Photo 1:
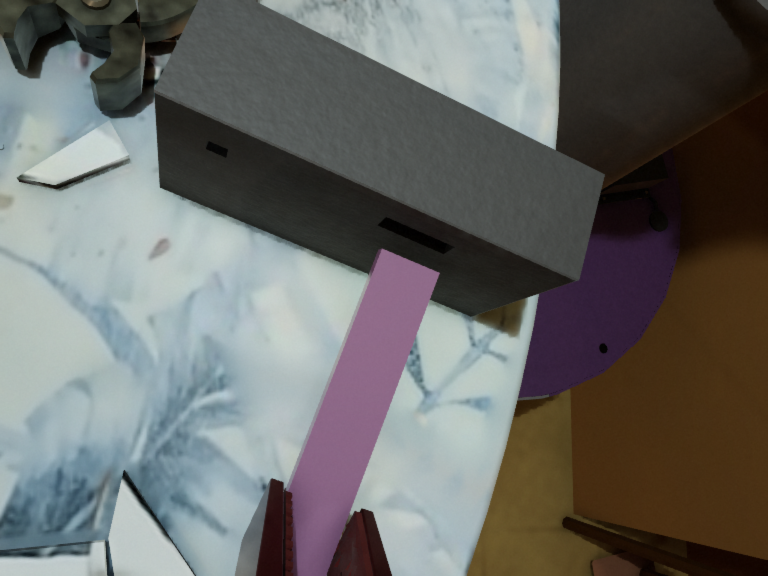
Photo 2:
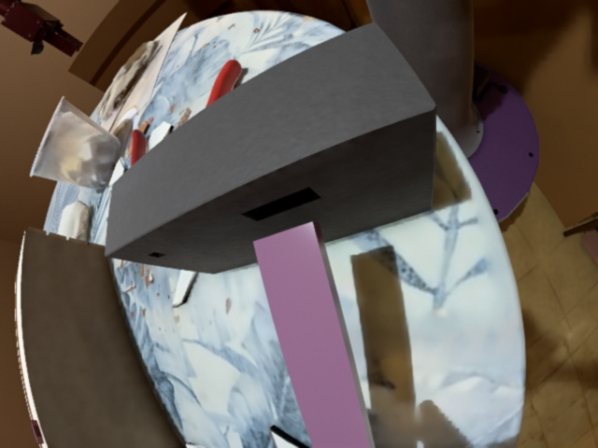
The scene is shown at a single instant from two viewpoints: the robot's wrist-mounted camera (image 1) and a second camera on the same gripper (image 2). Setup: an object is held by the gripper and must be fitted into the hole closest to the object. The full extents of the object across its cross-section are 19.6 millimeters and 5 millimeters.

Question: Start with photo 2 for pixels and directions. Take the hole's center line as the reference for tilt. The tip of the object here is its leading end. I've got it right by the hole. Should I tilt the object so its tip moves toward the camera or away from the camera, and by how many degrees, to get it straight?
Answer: Tip away from the camera, 10°

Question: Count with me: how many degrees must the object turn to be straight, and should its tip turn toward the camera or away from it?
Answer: 10 degrees, away from the camera.

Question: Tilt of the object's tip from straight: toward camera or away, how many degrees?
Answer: Toward, 10°

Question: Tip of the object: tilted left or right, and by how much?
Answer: Left by 5°

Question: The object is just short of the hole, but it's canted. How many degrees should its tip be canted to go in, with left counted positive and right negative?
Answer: -5°
